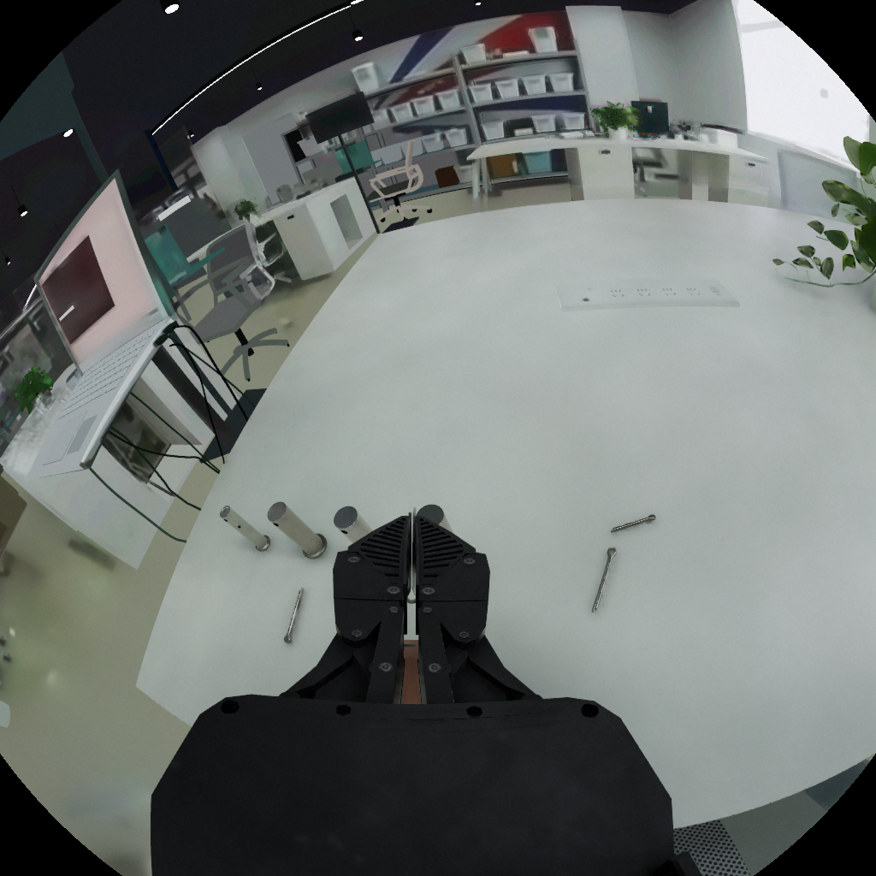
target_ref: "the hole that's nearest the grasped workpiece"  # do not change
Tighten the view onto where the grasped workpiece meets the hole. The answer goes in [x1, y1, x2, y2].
[350, 530, 480, 660]
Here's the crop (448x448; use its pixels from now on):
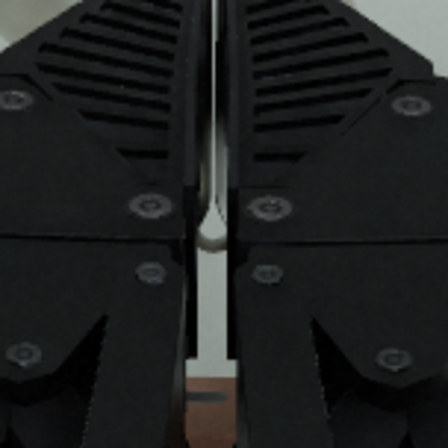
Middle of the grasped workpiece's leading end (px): (213, 252)
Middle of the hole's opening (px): (195, 397)
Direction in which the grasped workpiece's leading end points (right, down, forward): [-0.01, 0.98, -0.18]
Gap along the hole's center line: 24.8 mm
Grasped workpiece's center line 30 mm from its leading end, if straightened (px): (215, 67)
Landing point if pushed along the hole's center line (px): (213, 398)
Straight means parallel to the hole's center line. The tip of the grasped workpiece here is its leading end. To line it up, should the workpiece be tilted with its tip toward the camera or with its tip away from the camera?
Tilt it 3.5° with its tip toward the camera.
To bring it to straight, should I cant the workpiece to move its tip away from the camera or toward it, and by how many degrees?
Tip toward the camera, 3.5°
